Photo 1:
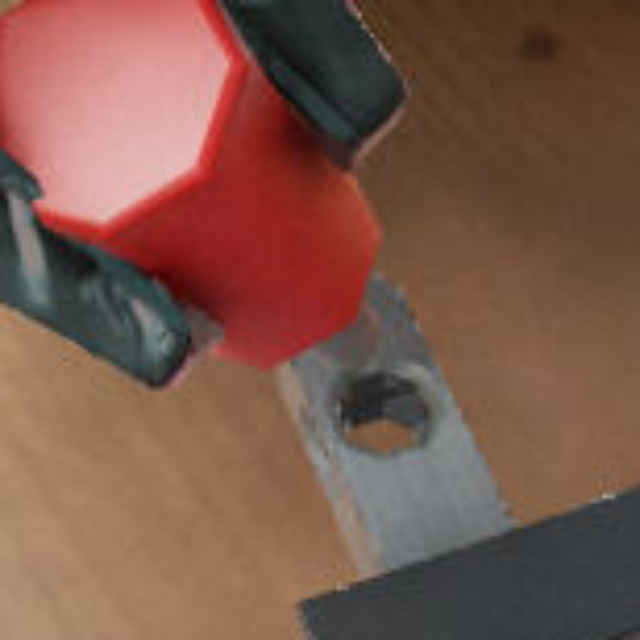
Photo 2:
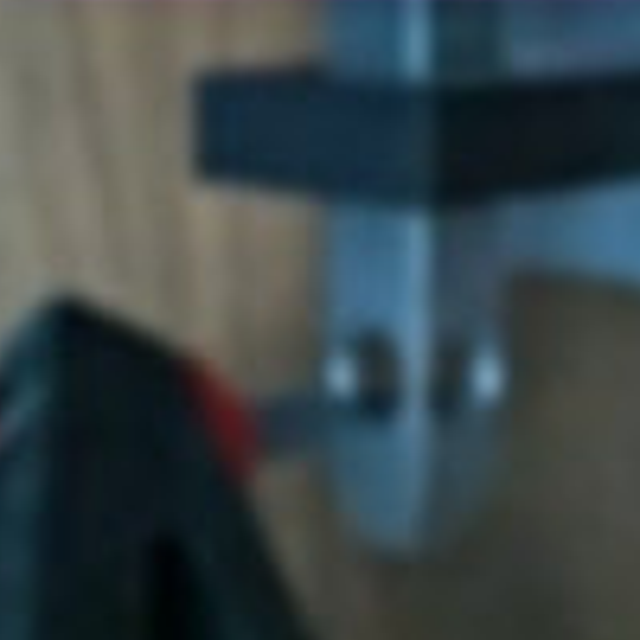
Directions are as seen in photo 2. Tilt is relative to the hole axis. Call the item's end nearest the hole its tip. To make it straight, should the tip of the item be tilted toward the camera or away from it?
The tip should be tilted 20.2° toward the camera.
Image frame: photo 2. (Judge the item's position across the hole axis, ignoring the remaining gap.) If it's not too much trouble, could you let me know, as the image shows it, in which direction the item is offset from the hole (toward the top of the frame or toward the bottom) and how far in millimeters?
Toward the bottom of the frame, 2.7 mm
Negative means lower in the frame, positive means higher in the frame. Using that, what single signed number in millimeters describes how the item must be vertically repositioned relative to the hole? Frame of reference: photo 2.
+2.7 mm
